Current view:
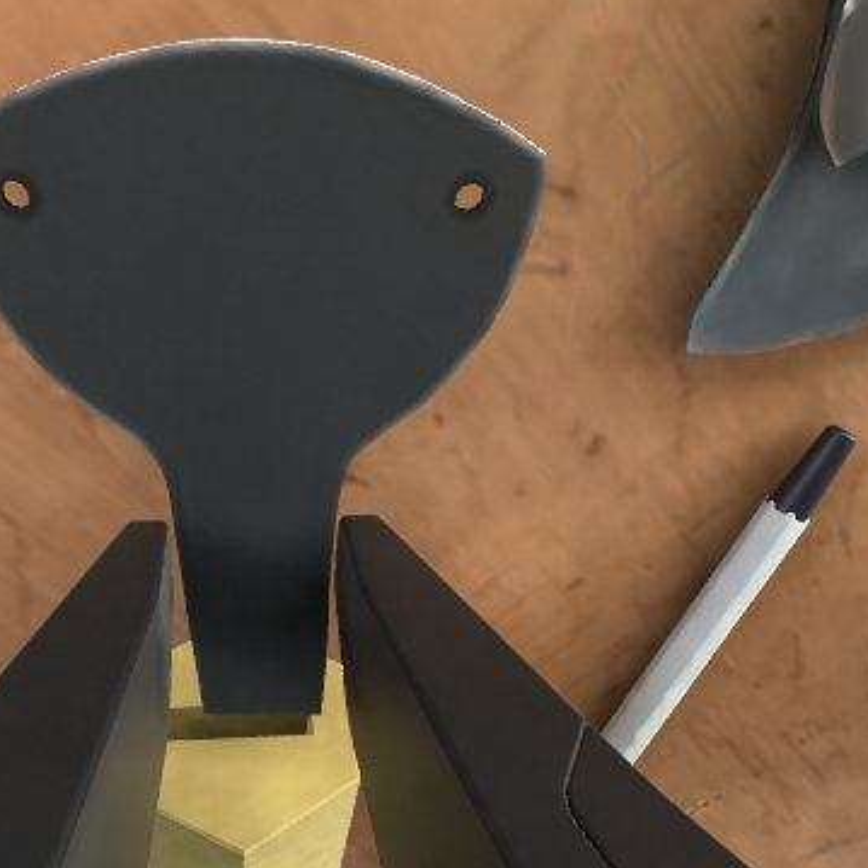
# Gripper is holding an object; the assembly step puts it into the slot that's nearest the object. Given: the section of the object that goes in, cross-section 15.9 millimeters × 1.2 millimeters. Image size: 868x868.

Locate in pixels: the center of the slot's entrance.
(238, 721)
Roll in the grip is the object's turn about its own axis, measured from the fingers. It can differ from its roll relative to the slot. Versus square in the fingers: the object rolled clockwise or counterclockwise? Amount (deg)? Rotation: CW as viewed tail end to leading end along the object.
clockwise, 6°
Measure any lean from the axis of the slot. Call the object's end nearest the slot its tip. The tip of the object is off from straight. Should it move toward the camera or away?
away
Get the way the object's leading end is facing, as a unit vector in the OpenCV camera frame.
[0.01, 0.85, 0.53]
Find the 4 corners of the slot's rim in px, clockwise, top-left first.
(164, 707), (310, 702), (314, 734), (162, 741)
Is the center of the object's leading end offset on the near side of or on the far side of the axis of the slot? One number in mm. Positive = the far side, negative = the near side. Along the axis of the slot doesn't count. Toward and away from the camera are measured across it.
-4.3
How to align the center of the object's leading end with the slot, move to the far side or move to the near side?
far side
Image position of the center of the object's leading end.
(262, 710)
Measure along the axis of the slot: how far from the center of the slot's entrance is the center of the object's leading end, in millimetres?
9.3 mm
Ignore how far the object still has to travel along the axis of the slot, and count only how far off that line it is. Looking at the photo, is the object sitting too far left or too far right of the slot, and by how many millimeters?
Too far right, 3.0 mm
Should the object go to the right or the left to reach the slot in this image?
The left
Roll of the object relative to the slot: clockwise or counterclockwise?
clockwise
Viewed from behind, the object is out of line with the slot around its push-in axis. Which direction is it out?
Clockwise
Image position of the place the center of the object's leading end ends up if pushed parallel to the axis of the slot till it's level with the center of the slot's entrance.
(259, 752)
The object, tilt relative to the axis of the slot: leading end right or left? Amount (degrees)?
right, 5°
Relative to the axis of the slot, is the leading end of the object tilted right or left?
right
